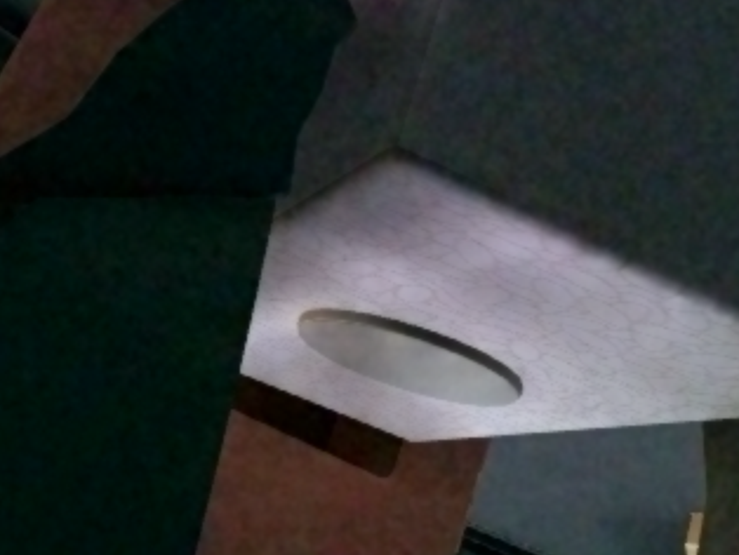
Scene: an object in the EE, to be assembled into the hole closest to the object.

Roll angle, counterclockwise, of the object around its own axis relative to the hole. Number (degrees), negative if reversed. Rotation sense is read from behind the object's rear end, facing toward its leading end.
3
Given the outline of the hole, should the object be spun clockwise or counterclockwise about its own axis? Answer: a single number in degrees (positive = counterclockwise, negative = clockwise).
-3
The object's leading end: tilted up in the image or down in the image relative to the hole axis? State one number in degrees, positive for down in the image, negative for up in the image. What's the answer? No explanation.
1
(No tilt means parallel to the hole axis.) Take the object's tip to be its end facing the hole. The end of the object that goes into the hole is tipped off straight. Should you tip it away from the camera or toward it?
away
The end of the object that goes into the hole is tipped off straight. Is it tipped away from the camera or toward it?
toward
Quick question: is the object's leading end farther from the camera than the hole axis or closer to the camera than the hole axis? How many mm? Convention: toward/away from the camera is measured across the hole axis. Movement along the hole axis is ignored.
2.7 mm farther
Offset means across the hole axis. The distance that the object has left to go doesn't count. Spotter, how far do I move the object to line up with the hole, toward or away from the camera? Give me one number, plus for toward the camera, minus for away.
+2.7 mm
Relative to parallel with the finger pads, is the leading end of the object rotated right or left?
Right
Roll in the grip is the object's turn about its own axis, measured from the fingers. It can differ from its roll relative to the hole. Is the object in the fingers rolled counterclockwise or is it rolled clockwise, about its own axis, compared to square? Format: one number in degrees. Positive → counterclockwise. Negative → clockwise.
0
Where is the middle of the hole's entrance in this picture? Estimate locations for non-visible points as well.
(273, 297)
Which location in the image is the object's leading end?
(299, 290)
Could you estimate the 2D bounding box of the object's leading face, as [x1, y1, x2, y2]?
[111, 139, 463, 445]
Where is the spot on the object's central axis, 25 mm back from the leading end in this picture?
(389, 252)
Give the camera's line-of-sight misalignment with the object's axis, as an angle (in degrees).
21
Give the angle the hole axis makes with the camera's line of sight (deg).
18
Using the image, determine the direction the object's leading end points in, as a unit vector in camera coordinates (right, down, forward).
[-0.37, 0.36, 0.86]
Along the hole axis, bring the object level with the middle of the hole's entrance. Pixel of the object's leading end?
(296, 291)
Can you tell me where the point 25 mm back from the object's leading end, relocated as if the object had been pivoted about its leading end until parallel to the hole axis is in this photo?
(384, 259)
